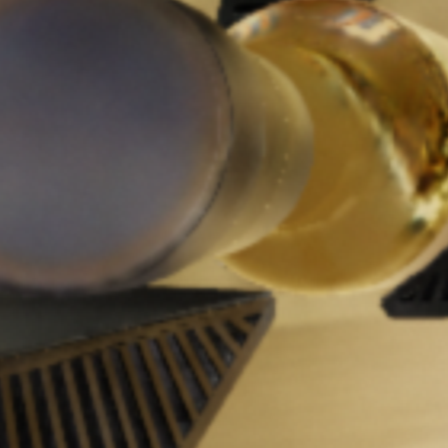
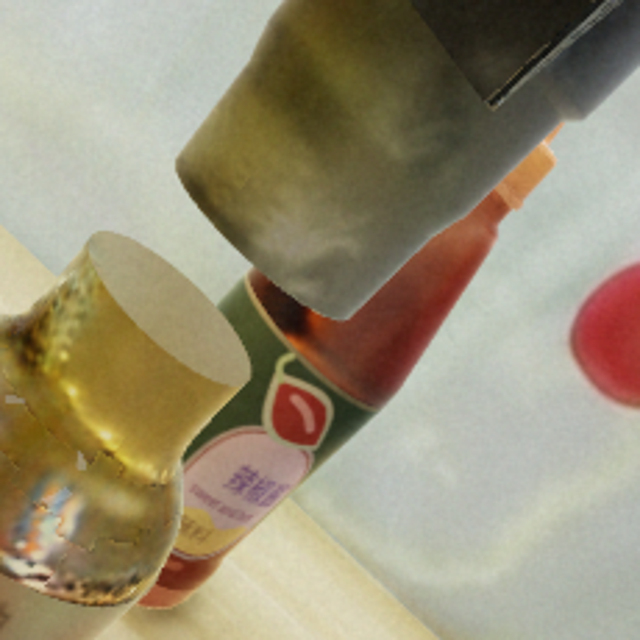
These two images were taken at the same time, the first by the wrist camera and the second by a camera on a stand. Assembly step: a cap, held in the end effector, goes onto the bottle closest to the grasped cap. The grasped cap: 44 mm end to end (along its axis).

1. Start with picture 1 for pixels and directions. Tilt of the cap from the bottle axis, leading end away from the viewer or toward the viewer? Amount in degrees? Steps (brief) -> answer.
If it were straight, the cap would be seen about 19° from end-on
It's seen about 17° from end-on
Its back end leans 19 - 17 = 2° toward the viewer, so its leading end points away from the viewer
Answer: away, 2°
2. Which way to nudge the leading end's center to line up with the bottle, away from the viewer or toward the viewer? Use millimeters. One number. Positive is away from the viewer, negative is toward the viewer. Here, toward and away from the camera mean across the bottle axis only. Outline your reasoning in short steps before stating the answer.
Picture 1: leading end at (207,150), bottle at (257,135)
Picture 2: leading end at (263,239), bottle at (173,307)
Let g be the gap along the axis, d the offset away from picture 1's camera, and s the offset downward in picture 1
s ≈ 2.8 mm
In picture 1 it looks 5.5 mm out along the axis: 0.3 g + 0.95 d - 0.02 s = 5.5
In picture 2 it looks 12.5 mm out along the axis: 0.95 g - 0.09 d + 0.31 s = 12.5
Solving: g = 12.4 mm, d = 1.9 mm
Answer: -1.9
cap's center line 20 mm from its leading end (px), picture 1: (151,145)
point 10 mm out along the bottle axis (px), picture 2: (230,244)
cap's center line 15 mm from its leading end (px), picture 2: (356,133)
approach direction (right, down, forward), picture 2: [-0.65, 0.62, 0.44]
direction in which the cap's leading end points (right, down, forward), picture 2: [-0.64, 0.63, 0.44]
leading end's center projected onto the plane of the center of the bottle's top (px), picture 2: (193,317)
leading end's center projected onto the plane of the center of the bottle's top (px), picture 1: (239,154)
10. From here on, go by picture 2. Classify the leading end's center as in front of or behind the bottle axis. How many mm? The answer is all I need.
behind, 2.2 mm
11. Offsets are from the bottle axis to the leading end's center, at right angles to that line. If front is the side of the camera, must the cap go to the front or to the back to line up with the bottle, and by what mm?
To the front, 2.2 mm.
